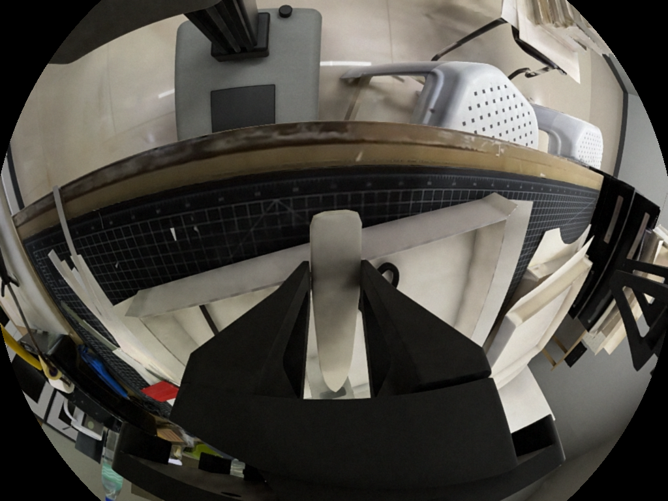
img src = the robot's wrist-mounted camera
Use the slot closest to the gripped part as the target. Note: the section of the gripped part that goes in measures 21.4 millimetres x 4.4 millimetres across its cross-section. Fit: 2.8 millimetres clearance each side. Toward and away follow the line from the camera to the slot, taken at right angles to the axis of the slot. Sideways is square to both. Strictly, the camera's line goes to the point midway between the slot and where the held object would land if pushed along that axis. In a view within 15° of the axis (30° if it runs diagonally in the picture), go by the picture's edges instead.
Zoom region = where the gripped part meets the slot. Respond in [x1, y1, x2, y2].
[280, 330, 380, 430]
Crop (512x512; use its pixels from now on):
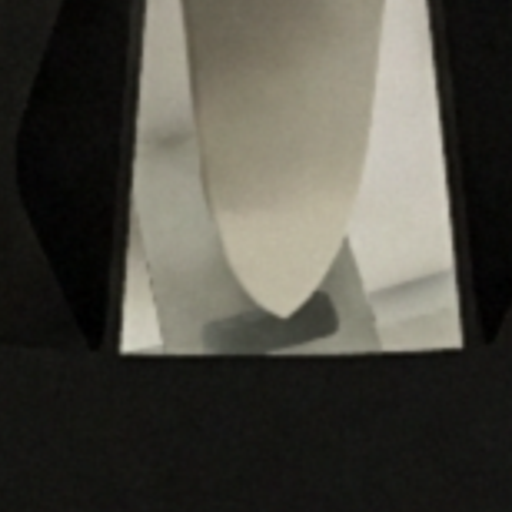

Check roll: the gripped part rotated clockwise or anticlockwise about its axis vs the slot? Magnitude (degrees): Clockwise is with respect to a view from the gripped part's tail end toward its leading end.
Clockwise, 3°

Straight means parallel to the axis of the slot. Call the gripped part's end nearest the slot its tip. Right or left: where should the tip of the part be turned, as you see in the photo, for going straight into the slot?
right

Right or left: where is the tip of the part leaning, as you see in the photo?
left

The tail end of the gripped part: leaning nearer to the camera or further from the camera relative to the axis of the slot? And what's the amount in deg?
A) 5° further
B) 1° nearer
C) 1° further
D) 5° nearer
D

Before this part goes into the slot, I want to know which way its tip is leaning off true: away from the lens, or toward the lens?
Away from the lens

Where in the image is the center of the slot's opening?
(269, 329)

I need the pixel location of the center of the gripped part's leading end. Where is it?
(282, 310)

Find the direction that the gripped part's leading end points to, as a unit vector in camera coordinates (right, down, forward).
[0.00, 0.82, 0.57]

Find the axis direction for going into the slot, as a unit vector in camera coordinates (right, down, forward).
[0.17, 0.82, 0.55]

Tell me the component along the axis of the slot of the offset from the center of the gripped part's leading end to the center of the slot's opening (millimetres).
7.8 mm

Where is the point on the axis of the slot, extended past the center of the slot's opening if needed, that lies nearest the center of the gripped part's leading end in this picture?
(261, 315)

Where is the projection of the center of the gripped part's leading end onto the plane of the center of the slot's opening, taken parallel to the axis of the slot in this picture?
(289, 324)

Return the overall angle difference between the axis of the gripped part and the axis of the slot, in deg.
10°
